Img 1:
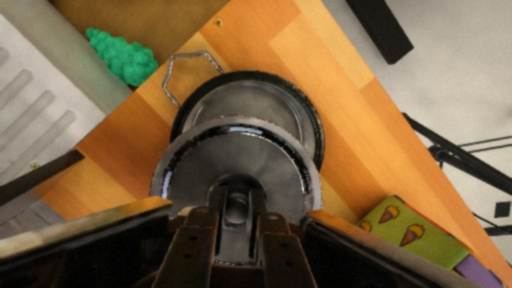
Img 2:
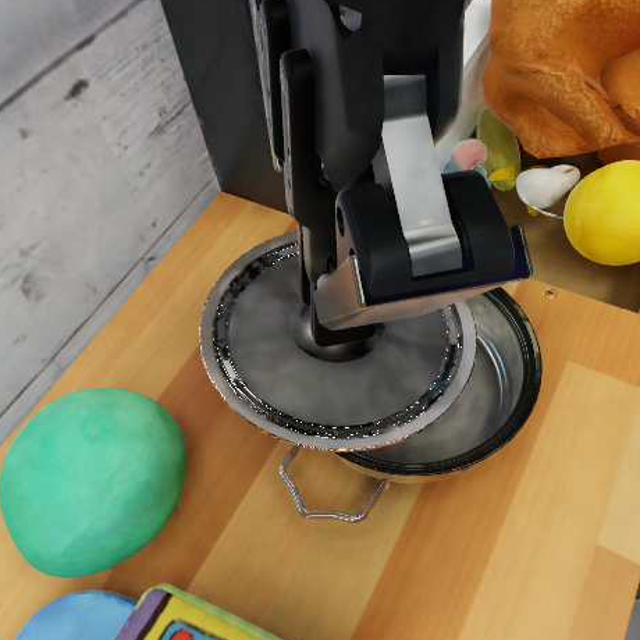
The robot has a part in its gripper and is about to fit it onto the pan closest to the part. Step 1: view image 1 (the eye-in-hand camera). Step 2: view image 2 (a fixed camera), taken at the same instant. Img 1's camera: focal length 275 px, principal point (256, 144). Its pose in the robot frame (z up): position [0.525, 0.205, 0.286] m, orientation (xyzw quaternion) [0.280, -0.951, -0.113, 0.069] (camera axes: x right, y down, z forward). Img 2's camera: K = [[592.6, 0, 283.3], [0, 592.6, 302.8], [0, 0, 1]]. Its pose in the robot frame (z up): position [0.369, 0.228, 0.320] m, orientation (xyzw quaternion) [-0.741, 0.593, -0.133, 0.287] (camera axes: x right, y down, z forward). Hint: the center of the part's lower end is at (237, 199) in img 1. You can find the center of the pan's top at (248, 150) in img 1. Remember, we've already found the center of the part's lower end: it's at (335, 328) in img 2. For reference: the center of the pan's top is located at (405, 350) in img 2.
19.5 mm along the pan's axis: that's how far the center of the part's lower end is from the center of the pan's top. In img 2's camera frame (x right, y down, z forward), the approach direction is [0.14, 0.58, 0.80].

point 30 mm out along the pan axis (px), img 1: (251, 165)
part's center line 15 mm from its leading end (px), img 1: (237, 208)
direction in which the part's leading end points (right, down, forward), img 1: [-0.06, -0.14, 0.99]
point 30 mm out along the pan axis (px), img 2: (407, 306)
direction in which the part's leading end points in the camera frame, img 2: [0.03, 0.62, 0.78]
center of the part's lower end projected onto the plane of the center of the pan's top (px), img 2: (339, 355)
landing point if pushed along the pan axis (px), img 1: (237, 186)
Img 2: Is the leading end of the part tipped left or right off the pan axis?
left
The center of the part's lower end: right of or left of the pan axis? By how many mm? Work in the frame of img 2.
left, 26 mm
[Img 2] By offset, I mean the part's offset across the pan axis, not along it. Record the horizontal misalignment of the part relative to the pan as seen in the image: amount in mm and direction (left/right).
26 mm left
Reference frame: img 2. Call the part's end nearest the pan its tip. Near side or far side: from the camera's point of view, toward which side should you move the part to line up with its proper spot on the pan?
Far side
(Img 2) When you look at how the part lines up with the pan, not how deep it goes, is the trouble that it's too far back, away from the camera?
No
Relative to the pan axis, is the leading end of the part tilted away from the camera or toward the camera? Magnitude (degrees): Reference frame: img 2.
toward, 3 degrees
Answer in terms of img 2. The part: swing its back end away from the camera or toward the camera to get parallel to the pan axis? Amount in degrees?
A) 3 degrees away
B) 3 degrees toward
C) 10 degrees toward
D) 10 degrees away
B
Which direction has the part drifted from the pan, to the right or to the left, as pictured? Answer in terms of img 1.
It has drifted to the left.
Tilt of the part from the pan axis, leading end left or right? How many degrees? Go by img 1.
0 degrees
